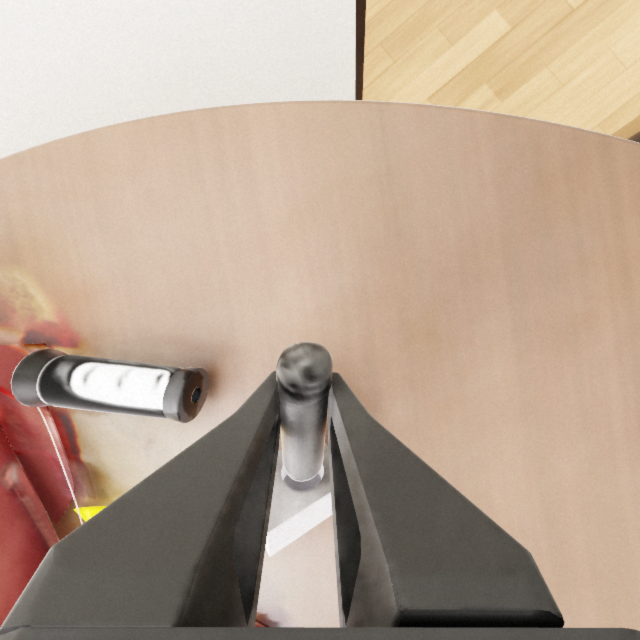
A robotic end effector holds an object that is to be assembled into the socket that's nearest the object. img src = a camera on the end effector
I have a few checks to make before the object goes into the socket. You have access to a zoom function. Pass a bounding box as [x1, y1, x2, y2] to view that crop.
[230, 350, 390, 510]
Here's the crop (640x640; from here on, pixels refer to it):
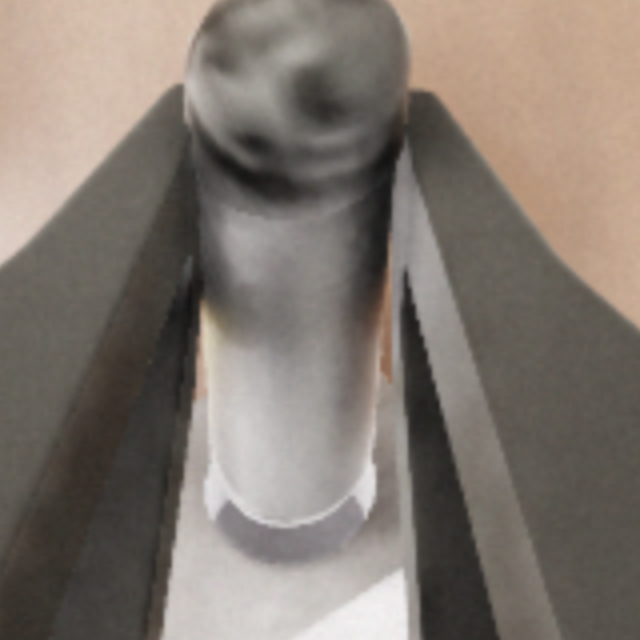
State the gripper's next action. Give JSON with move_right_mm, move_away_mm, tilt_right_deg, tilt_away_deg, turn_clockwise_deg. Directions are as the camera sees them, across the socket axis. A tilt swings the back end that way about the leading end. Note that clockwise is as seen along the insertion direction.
{"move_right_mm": 0.2, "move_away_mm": -0.5, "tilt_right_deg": 1, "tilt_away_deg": 1, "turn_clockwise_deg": 0}
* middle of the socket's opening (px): (290, 482)
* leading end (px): (289, 464)
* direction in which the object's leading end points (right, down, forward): [-0.03, 0.81, 0.58]
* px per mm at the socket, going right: 9.8
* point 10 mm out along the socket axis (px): (292, 425)
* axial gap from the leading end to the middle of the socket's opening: 2.4 mm
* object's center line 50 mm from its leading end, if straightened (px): (298, 108)
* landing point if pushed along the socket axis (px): (289, 477)
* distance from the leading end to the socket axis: 0.5 mm
